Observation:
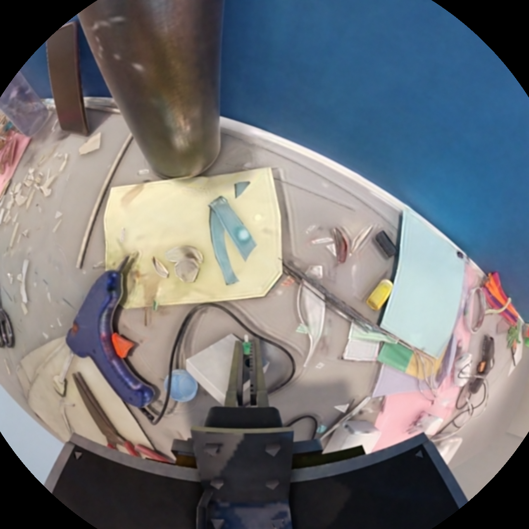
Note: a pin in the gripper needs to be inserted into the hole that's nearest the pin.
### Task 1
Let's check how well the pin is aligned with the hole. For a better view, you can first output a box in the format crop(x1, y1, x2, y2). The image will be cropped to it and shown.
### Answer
crop(220, 310, 320, 410)
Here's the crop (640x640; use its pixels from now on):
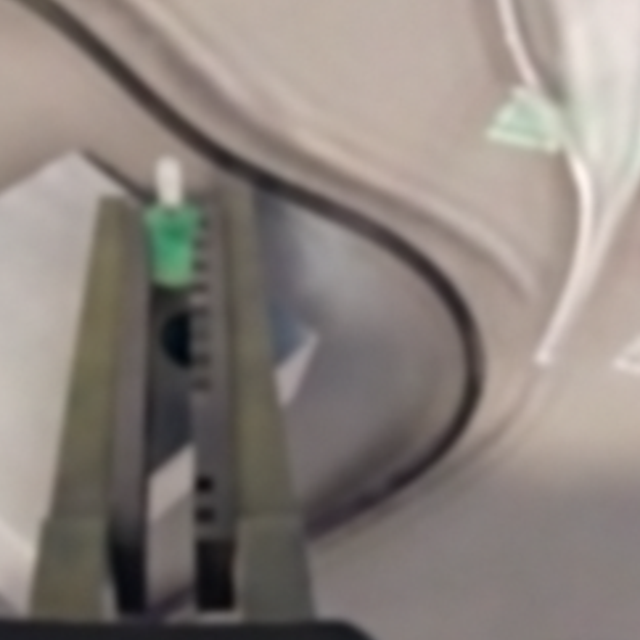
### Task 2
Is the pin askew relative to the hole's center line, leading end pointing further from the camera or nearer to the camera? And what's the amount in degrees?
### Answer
nearer, 7°
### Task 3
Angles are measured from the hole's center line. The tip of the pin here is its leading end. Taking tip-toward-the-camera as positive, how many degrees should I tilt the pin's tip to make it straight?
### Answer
-7 degrees
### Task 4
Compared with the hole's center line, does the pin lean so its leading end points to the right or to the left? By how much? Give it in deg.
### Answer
right, 16°
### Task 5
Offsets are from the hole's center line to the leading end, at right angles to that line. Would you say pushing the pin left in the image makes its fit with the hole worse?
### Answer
Yes
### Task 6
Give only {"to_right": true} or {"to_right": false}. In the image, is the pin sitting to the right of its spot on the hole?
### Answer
{"to_right": false}
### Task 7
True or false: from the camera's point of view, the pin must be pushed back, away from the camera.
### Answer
False
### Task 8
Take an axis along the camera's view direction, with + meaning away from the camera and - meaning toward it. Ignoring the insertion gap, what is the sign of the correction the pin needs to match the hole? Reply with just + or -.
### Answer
-
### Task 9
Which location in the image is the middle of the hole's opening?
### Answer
(199, 341)
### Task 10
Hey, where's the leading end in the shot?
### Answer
(176, 270)
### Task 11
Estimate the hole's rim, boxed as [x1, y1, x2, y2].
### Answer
[167, 316, 231, 367]
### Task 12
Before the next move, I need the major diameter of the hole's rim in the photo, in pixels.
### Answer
66 px
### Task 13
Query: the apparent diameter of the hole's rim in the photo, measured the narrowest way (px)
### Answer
49 px
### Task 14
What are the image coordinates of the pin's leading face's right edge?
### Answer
(204, 273)
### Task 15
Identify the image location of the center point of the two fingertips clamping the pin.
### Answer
(175, 239)
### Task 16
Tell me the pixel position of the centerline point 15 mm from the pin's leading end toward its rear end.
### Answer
(169, 173)
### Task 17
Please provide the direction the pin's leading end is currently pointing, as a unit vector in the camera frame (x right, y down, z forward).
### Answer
[0.02, 0.96, 0.27]
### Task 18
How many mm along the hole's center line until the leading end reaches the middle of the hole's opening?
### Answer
10.9 mm
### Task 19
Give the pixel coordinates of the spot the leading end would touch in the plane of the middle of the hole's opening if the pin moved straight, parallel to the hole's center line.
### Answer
(161, 324)
